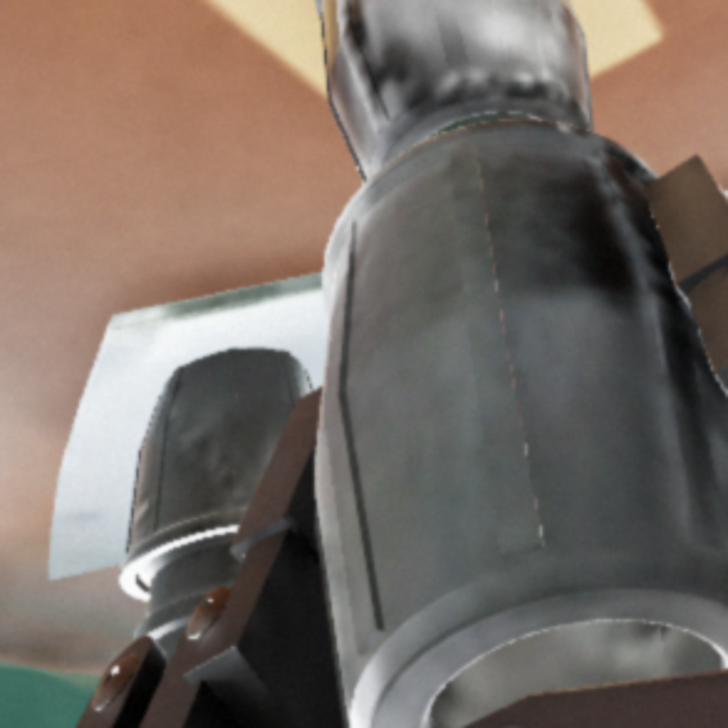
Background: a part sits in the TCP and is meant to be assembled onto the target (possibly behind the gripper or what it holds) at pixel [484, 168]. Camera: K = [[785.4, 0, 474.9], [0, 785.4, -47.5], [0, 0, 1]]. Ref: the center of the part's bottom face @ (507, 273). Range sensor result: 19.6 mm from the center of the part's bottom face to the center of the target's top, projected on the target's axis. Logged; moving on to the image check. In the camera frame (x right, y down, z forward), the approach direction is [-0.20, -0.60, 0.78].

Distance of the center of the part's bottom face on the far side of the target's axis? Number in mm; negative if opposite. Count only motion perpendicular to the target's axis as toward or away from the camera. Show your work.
Leading end at (507, 273), target at (484, 168)
Gap along the axis ≈ 19.6 mm
Pushed straight on, it lands at (476, 152)
Its miss has a component of 17.3 px toward the camera
Scale that way ≈ 4.11 px/mm
Offset = 17.3 / 4.11 = 4.2 mm
Final answer: -4.2
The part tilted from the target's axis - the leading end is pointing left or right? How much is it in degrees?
4° right
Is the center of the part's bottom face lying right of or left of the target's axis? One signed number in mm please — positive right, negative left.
-0.5
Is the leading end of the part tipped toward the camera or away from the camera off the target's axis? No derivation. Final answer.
Away
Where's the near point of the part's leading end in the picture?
(472, 121)
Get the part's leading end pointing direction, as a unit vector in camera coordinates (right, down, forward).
[-0.08, -0.35, 0.93]
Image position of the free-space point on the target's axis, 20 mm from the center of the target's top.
(516, 291)
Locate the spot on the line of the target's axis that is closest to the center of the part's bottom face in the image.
(515, 288)
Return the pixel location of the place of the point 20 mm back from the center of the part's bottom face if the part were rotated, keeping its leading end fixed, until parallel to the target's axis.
(551, 441)
